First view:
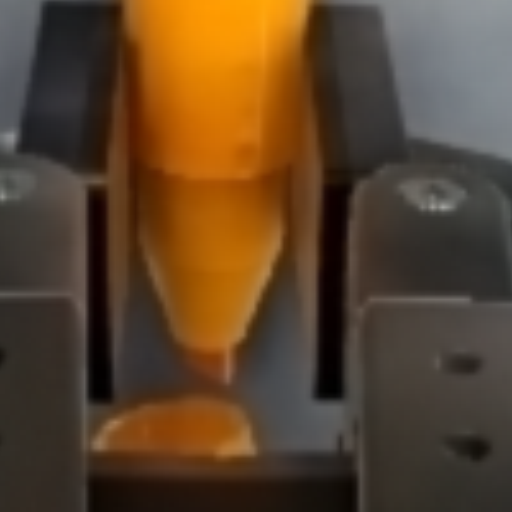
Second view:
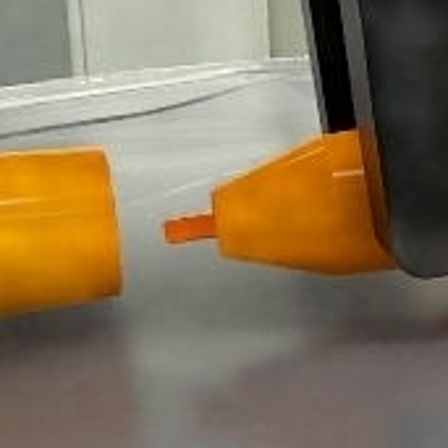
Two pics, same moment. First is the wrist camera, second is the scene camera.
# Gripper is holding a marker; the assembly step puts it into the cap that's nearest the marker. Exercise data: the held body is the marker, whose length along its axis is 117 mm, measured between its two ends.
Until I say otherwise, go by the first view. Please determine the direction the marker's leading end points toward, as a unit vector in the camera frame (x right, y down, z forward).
[-0.06, 0.89, 0.44]

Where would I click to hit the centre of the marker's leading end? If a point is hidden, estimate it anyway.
(212, 379)

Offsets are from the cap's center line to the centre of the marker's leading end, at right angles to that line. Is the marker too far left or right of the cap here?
right

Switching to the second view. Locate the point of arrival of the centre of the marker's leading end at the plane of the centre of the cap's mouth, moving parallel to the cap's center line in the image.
(117, 238)

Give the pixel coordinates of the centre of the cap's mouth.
(111, 221)

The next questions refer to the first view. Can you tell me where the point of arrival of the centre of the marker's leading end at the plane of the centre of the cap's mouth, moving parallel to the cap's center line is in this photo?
(221, 421)

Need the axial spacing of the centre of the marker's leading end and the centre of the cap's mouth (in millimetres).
4.9 mm

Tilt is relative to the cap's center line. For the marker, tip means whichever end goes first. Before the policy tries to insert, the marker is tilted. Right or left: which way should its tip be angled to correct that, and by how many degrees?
Right, 10.8 degrees

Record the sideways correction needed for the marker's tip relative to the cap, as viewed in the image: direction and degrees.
Right, 10.8°

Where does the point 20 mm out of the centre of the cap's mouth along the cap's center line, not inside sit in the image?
(133, 255)

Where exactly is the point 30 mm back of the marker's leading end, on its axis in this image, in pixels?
(220, 108)

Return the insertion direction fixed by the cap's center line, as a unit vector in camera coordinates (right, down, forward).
[0.14, 0.91, 0.38]

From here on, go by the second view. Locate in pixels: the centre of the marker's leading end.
(165, 232)

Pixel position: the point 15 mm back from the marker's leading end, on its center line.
(317, 208)

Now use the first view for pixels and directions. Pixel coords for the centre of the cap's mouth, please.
(169, 432)

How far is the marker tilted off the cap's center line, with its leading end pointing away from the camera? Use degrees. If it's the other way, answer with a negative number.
5.6

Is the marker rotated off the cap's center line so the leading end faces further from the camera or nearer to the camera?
Further

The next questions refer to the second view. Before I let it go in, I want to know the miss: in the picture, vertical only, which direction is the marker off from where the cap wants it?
Down

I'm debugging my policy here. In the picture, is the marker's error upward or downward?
Downward

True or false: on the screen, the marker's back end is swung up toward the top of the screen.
True
